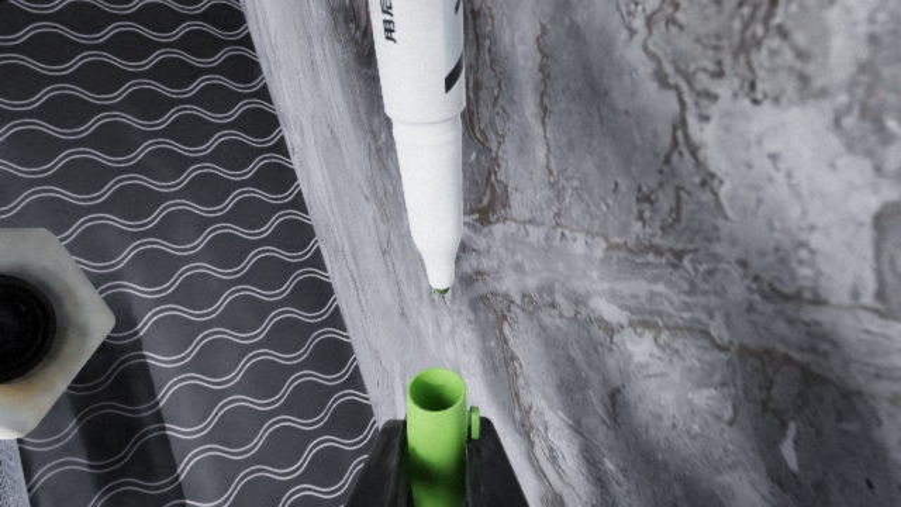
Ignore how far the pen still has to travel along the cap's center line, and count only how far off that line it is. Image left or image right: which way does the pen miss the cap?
Image right
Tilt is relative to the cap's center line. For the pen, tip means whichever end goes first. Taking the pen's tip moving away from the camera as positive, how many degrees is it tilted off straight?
7°
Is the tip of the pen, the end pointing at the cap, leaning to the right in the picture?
Yes
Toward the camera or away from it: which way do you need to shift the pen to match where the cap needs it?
Toward
